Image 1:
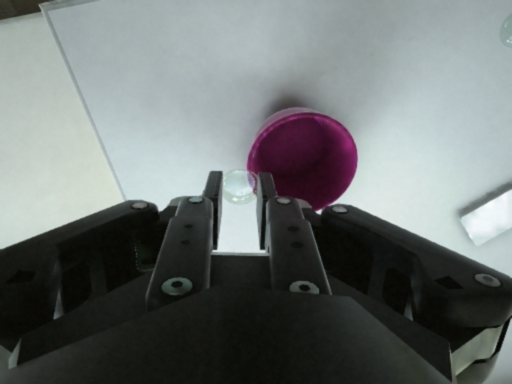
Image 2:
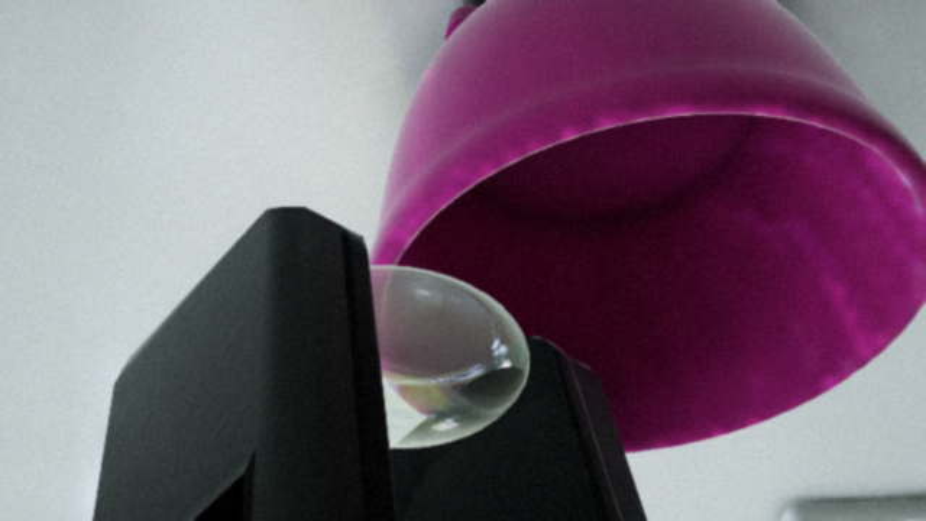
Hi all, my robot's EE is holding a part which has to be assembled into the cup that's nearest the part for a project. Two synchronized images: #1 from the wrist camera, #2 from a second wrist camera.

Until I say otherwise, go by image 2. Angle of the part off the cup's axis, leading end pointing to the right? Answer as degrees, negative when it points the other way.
6.8

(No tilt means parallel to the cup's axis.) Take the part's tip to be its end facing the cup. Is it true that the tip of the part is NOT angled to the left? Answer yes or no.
yes

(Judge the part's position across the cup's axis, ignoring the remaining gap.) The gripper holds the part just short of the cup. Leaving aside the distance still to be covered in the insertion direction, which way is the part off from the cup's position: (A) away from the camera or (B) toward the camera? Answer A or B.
B

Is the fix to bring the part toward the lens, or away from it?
Away from the lens, 25.9 mm.
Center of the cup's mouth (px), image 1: [302, 168]
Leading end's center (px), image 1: [239, 183]
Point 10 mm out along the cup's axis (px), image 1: [307, 177]
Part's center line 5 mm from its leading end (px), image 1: [239, 189]
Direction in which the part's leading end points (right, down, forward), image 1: [-0.03, -0.58, 0.81]
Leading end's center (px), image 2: [395, 328]
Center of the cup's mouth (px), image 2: [650, 316]
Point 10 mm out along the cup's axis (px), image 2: [671, 401]
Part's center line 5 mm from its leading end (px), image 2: [390, 388]
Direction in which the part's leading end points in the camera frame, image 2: [0.04, -0.79, 0.61]
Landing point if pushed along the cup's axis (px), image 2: [389, 176]
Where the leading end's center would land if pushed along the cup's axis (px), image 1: [238, 169]

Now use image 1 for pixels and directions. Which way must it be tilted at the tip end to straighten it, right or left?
left

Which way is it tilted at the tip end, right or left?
right
